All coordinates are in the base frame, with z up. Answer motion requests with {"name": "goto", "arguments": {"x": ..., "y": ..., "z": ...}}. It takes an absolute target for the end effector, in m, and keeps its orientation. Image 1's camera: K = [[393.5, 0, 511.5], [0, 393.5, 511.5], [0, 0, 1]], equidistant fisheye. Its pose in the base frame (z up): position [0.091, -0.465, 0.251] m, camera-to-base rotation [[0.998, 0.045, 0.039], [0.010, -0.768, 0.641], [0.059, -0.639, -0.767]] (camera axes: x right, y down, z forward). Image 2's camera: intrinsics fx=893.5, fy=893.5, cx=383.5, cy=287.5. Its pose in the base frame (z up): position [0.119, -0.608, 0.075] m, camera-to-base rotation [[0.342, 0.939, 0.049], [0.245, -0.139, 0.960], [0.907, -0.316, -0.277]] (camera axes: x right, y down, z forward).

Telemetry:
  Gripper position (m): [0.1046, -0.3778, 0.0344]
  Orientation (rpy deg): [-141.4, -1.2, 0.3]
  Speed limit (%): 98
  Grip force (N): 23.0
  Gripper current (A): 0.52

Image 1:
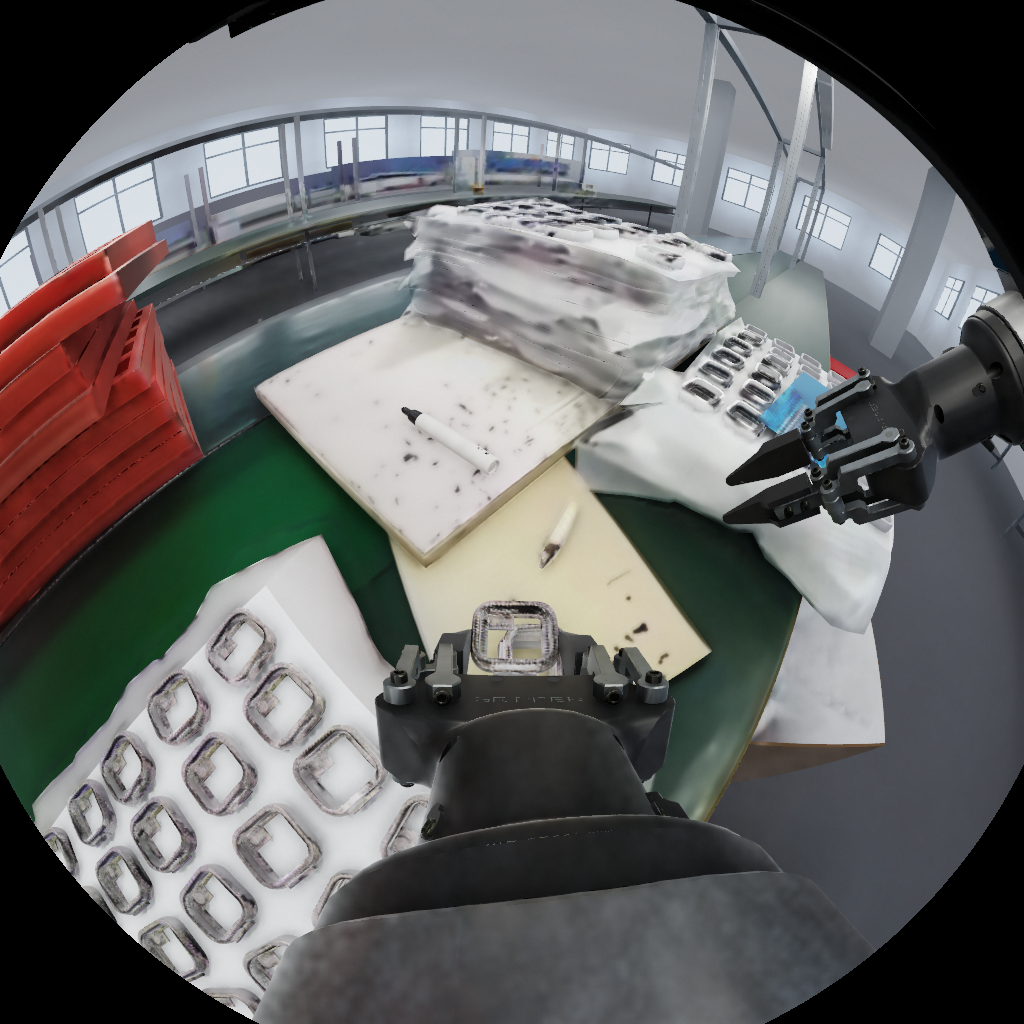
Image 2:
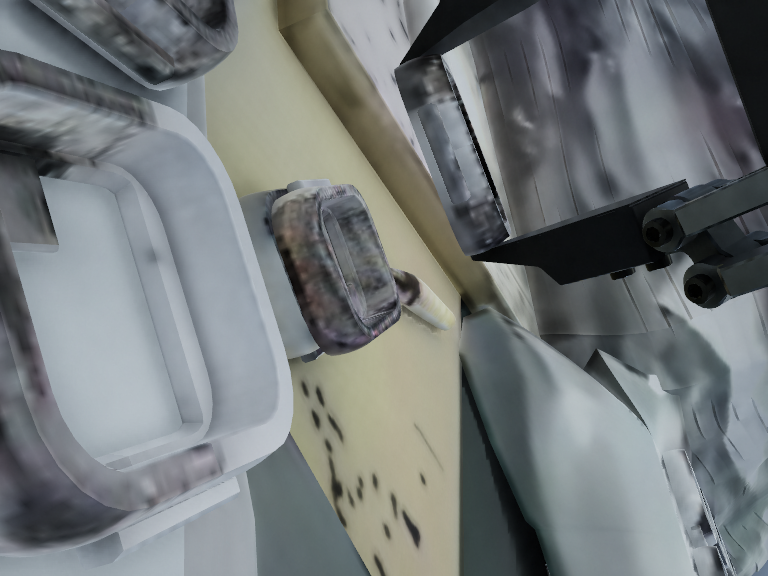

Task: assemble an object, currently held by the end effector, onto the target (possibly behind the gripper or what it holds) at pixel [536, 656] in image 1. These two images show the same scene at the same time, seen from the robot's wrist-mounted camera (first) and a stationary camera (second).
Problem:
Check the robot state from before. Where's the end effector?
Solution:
[0.1046, -0.3778, 0.0344]

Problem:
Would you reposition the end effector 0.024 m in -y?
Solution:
{"name": "goto", "arguments": {"x": 0.1046, "y": -0.4018, "z": 0.0344}}
